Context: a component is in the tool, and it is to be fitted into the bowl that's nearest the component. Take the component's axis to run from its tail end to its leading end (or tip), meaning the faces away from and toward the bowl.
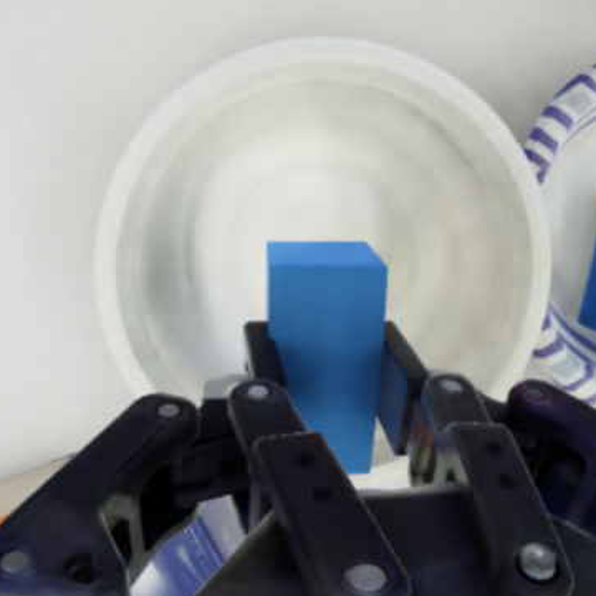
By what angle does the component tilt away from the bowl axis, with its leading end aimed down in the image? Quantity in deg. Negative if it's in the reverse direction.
-6
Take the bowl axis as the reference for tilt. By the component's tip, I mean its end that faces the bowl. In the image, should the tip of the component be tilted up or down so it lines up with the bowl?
down
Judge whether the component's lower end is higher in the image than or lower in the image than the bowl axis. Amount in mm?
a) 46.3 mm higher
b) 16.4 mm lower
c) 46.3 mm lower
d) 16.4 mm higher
b
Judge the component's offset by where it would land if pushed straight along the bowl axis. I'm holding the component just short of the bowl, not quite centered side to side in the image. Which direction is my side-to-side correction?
Rightward.
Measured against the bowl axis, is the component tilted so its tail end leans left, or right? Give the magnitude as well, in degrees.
right, 3 degrees
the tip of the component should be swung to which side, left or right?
right
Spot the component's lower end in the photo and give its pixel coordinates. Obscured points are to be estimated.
(314, 337)
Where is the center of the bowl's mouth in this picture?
(328, 277)
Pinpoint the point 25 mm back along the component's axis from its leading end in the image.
(323, 371)
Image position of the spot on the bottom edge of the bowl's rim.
(316, 474)
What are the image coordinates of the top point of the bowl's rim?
(331, 59)
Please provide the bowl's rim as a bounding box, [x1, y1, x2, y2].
[119, 62, 530, 474]
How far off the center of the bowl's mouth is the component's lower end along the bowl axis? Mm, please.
Can't tell exactly from nearly end-on: about 10 to 31 mm. A look from the side would help.
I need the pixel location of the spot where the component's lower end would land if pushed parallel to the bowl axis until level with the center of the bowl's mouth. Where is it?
(312, 326)
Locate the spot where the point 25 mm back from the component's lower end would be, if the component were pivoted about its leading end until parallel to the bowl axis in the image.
(319, 361)
